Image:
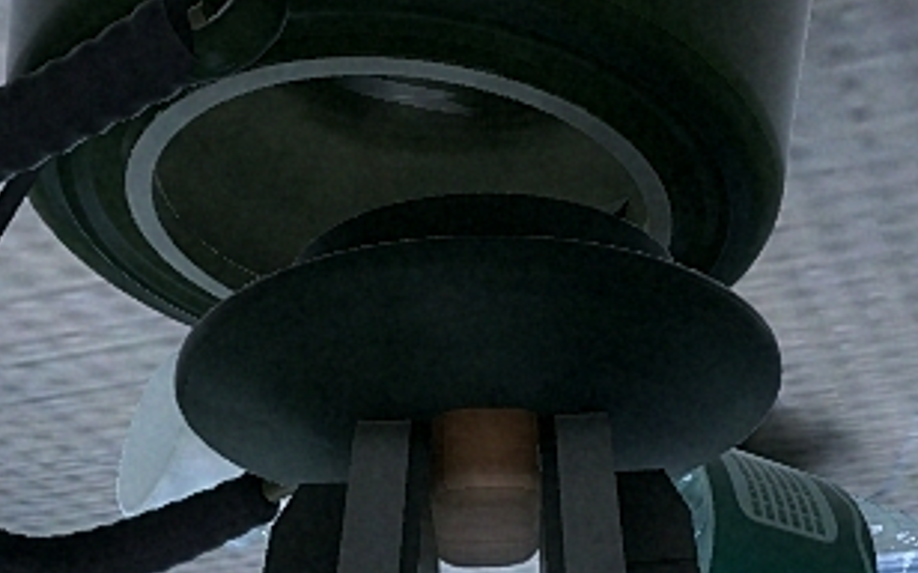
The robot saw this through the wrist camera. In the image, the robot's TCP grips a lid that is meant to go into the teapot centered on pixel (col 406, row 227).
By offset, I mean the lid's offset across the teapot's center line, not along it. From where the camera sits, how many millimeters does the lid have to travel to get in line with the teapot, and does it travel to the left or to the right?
9.3 mm, to the left
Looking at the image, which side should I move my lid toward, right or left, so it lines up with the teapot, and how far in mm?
Left, 9.3 mm
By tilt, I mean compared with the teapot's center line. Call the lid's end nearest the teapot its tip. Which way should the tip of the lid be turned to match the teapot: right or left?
Right
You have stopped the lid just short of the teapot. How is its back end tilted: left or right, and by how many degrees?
Right, 4°
